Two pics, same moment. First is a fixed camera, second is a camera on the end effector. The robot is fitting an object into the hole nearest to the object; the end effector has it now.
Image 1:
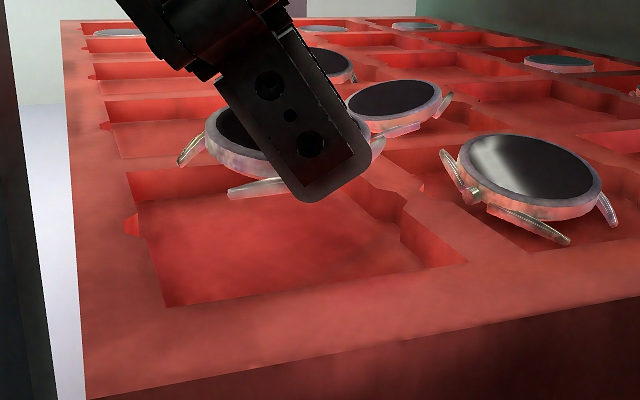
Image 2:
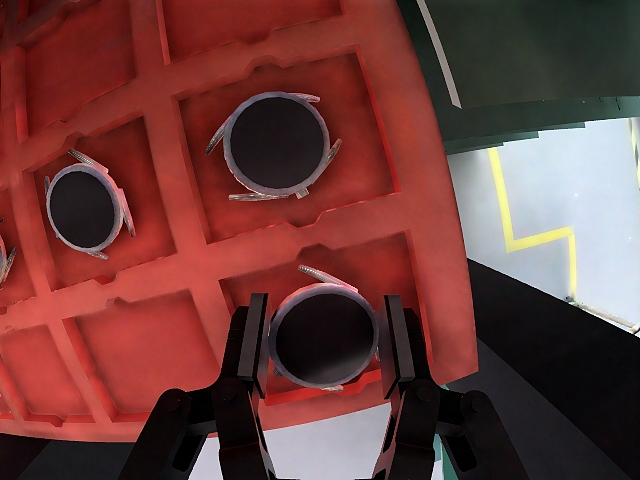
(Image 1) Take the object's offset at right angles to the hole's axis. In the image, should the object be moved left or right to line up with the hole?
Left
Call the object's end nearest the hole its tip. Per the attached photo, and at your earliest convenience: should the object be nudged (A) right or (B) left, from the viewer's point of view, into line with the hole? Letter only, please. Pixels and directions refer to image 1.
B
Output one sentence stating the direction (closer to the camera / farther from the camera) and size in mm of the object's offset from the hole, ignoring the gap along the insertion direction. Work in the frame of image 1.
The object is 6.5 mm farther from the camera.
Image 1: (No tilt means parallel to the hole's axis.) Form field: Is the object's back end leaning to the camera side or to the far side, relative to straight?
The back end leans 8° to the camera side.
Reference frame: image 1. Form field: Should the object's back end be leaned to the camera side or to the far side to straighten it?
The back end should be leaned 8° to the far side.
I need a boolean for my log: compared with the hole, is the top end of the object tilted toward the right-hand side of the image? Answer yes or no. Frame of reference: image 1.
yes
